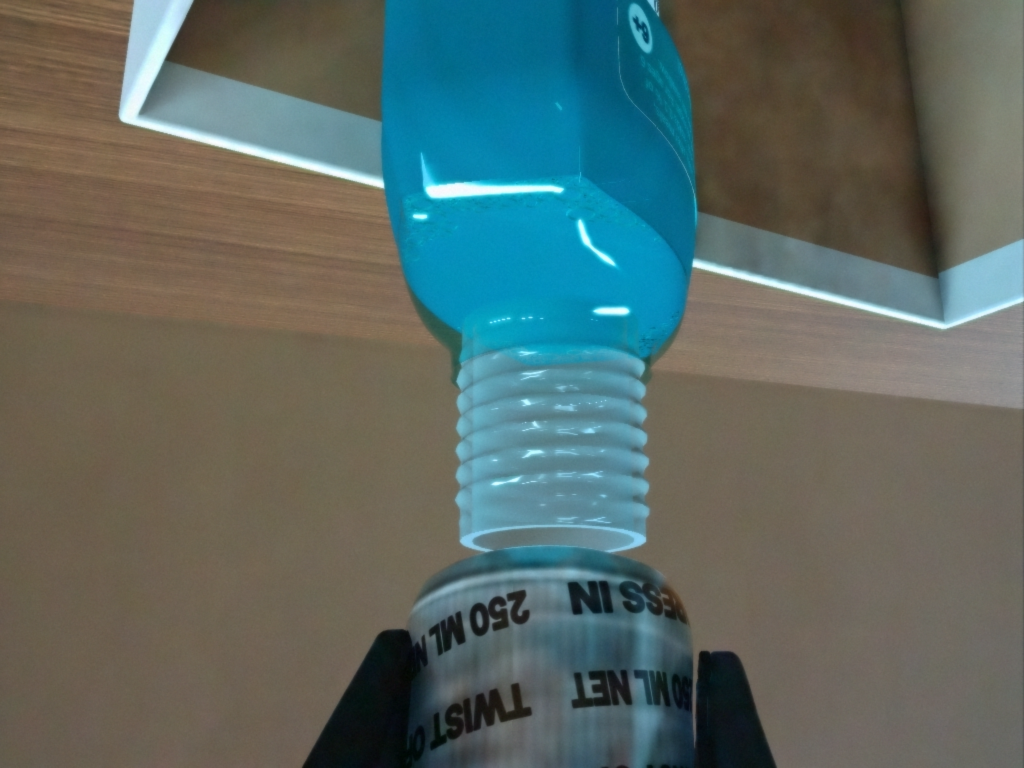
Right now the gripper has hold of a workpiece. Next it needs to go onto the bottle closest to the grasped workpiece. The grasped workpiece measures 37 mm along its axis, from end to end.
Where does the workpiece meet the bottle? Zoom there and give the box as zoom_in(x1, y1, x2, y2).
zoom_in(370, 308, 830, 768)
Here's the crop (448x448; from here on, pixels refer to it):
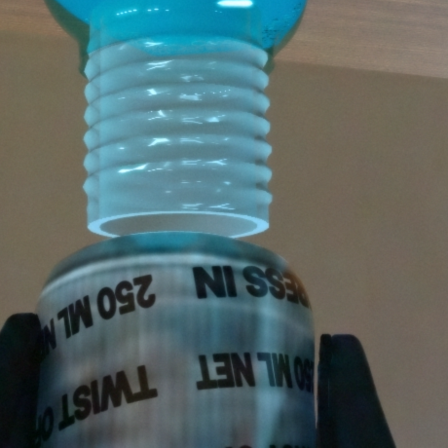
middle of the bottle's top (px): (178, 227)
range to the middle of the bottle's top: 14.6 cm
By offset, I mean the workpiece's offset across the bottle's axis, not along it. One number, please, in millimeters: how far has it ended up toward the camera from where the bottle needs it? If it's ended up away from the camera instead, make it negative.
+7.4 mm
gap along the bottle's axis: 8.0 mm
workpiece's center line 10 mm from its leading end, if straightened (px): (174, 368)
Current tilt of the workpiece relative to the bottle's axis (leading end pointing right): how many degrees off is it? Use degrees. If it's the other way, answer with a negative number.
0
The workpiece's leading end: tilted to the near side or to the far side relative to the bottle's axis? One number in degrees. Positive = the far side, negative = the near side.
+16
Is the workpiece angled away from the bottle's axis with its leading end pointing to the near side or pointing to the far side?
far side
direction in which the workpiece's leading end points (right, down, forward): [0.01, -0.83, 0.55]
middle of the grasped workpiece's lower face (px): (173, 283)
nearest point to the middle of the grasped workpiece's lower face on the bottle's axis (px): (179, 290)
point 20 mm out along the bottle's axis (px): (180, 387)
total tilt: 16°
